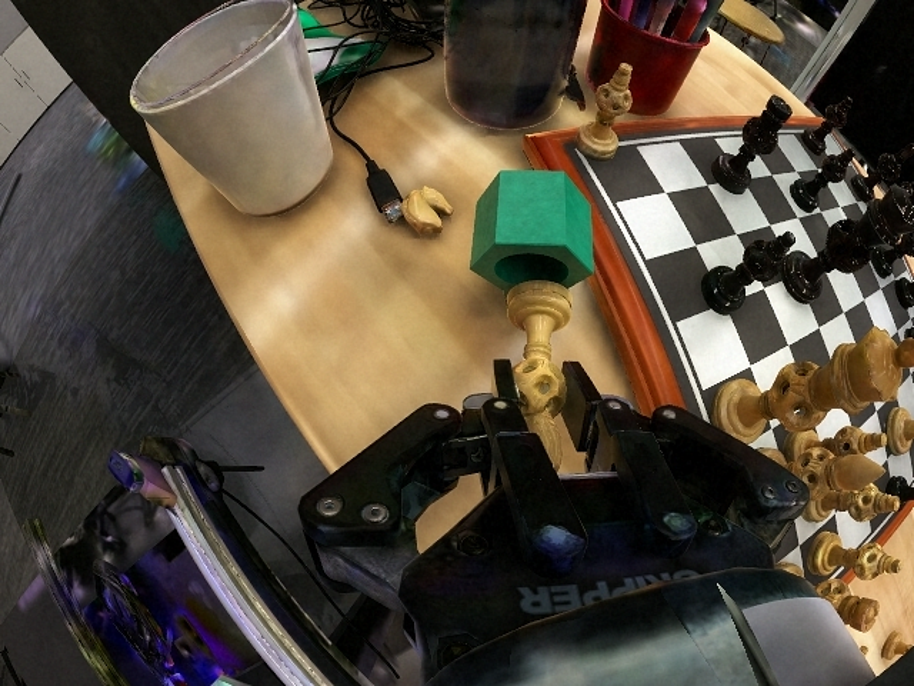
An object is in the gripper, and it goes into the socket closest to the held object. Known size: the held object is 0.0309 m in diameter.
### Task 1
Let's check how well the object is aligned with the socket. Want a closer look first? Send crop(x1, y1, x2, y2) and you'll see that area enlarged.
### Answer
crop(390, 220, 650, 480)
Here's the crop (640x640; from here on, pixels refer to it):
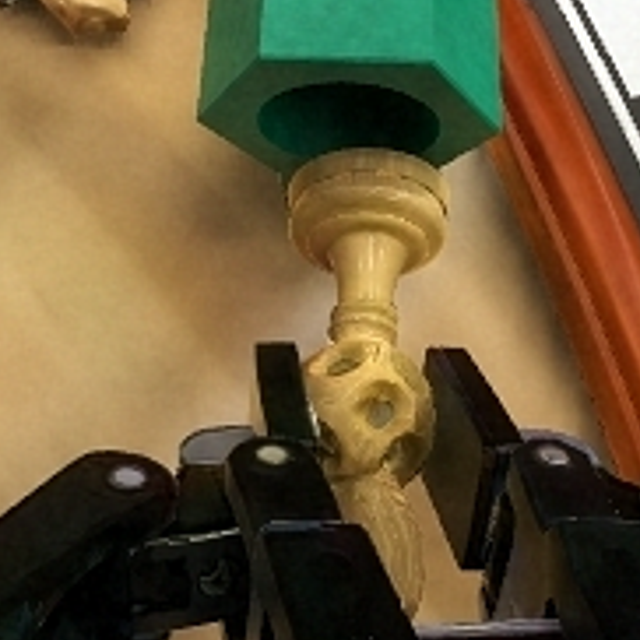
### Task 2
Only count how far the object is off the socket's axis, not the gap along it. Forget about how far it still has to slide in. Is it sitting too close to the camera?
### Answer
No
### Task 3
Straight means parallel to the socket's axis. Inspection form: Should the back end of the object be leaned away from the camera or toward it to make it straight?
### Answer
The back end should be leaned 12° away from the camera.
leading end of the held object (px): (368, 197)
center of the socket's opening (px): (348, 127)
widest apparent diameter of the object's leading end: 162 px
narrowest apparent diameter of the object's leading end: 92 px
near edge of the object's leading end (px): (371, 147)
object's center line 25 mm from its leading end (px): (365, 314)
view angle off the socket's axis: 64°
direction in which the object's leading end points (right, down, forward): [0.12, -0.88, 0.46]
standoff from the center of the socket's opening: 3.7 mm
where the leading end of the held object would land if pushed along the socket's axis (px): (369, 179)
